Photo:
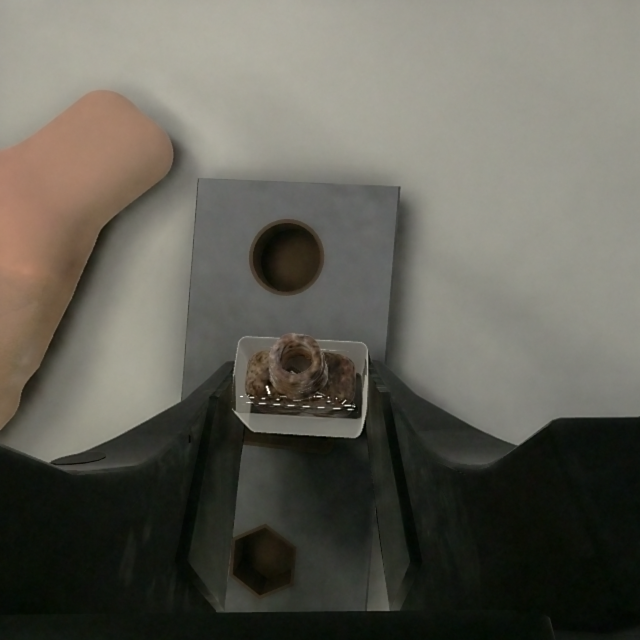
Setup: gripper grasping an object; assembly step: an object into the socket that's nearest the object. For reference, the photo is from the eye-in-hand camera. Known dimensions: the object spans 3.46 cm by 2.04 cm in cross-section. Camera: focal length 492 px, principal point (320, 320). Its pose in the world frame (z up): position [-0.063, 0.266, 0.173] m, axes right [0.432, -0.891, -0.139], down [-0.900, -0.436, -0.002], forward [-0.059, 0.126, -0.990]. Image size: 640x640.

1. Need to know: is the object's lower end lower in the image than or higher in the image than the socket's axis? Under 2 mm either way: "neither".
higher
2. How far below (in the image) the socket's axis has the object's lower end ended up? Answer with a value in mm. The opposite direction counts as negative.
-3.9
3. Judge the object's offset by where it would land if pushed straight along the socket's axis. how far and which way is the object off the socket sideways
12.3 mm right
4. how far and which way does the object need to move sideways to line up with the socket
12.3 mm left
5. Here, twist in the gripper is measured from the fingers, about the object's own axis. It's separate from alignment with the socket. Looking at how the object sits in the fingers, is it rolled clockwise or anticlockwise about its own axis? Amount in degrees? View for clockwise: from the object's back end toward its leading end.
clockwise, 4.9 degrees
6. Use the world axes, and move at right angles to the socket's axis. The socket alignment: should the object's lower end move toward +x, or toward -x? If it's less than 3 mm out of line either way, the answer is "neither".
-x
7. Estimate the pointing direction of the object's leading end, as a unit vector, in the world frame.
[-0.39, -0.08, -0.92]
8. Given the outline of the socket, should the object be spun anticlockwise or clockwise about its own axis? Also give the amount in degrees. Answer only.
clockwise, 2.8 degrees
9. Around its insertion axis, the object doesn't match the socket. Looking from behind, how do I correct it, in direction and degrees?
Clockwise by 2.8°
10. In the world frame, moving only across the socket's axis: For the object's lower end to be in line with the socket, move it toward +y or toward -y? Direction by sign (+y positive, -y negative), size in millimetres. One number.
9.4
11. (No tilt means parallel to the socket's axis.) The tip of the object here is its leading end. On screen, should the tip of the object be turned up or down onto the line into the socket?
up
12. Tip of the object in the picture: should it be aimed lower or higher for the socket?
higher
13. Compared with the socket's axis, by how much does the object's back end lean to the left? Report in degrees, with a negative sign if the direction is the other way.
-5.5
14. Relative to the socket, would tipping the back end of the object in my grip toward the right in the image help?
No
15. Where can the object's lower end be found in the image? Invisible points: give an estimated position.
(306, 403)
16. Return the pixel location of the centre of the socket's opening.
(274, 409)
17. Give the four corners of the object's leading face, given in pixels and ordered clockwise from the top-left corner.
(255, 369), (363, 374), (361, 439), (248, 432)
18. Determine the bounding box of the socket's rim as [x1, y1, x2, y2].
[218, 370, 332, 450]
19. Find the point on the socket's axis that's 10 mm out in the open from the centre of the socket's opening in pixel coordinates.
(266, 415)
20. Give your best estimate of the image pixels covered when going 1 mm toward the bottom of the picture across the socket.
3.0
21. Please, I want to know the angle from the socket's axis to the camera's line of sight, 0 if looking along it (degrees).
16.7 degrees
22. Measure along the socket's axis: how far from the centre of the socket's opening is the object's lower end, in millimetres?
8.3 mm
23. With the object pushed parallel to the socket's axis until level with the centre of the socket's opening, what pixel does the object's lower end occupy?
(311, 398)
